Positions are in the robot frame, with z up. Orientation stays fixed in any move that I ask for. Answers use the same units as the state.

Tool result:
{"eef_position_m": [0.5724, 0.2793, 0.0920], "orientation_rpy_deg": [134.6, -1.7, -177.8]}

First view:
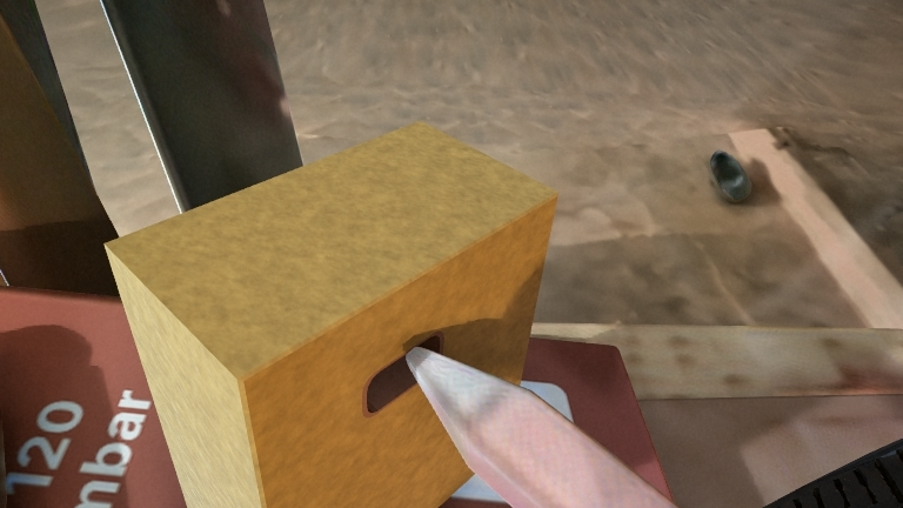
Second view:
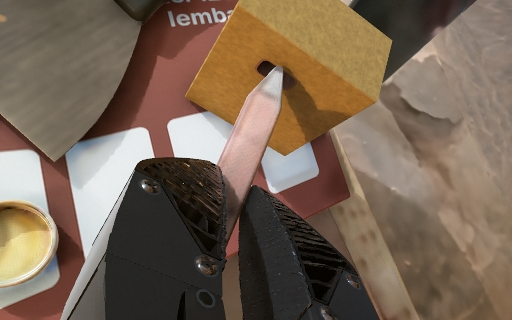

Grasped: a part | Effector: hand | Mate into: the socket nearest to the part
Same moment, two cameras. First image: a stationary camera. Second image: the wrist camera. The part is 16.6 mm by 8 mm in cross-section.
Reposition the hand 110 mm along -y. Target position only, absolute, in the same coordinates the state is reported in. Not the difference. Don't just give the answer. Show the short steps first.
Now at [0.5724, 0.2793, 0.0920]
Move by [0.0000, -0.1100, 0.0000]
x: 0.5724 + 0.0000 = 0.5724
y: 0.2793 - 0.1100 = 0.1693
z: 0.0920 + 0.0000 = 0.0920
Final answer: [0.5724, 0.1693, 0.0920]
